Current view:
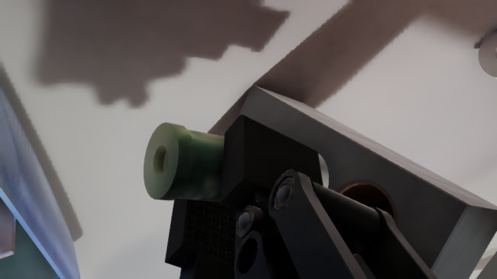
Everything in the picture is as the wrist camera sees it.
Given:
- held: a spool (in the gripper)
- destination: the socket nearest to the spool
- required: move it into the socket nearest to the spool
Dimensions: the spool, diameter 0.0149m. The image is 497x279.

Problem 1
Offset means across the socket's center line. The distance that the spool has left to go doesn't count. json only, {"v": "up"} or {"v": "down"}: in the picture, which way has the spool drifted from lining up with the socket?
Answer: {"v": "up"}
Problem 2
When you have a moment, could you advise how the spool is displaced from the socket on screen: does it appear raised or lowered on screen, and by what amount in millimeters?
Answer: Raised, 7 mm
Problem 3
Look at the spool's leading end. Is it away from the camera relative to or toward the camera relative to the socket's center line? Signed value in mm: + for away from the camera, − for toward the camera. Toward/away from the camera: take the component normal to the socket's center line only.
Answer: +9
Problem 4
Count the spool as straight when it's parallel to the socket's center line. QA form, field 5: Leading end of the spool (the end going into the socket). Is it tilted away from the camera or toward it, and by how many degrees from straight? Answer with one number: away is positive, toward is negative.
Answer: -10°
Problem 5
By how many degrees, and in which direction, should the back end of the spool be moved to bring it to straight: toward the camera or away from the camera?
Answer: 10°, toward the camera
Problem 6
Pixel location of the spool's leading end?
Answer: (306,181)
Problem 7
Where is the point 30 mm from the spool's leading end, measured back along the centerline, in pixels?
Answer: (197,165)
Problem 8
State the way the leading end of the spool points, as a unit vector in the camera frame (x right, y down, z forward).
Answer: [0.80, 0.15, 0.58]
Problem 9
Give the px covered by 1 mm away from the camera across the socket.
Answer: 3.7
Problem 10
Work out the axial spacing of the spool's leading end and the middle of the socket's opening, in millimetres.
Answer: 12 mm
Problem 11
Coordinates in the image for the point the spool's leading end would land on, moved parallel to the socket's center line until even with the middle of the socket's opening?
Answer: (333,185)
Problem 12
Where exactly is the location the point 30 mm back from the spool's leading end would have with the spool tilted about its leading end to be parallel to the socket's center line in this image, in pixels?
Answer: (213,165)
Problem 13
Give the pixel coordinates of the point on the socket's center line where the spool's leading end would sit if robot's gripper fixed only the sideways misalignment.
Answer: (332,216)
